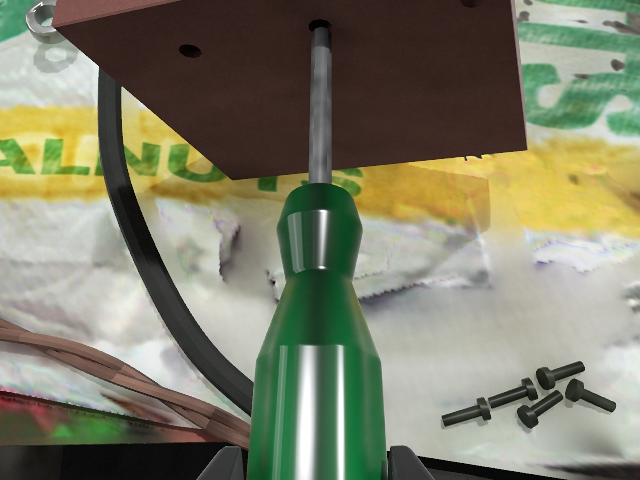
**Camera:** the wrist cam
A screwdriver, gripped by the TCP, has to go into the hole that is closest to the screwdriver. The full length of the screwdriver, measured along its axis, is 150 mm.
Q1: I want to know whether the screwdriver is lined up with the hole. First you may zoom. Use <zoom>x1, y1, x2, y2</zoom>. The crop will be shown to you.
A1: <zoom>240, 0, 430, 190</zoom>
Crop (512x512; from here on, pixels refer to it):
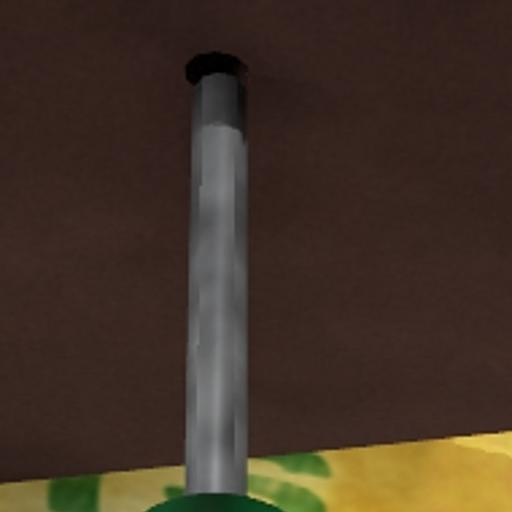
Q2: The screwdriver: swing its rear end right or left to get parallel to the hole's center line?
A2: left
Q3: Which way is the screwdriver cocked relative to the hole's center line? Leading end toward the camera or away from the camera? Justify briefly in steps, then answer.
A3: If it were straight, the screwdriver would be seen about 54° from end-on
It's seen about 43° from end-on
Its rear end leans 54 - 43 = 11° toward the camera, so its leading end points away from the camera
Answer: away
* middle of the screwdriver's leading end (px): [219, 90]
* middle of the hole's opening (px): [217, 73]
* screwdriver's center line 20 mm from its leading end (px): [218, 255]
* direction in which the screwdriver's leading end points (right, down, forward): [0.01, -0.88, 0.48]
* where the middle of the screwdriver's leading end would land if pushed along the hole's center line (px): [220, 79]
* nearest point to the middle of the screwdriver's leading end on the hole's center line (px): [216, 84]
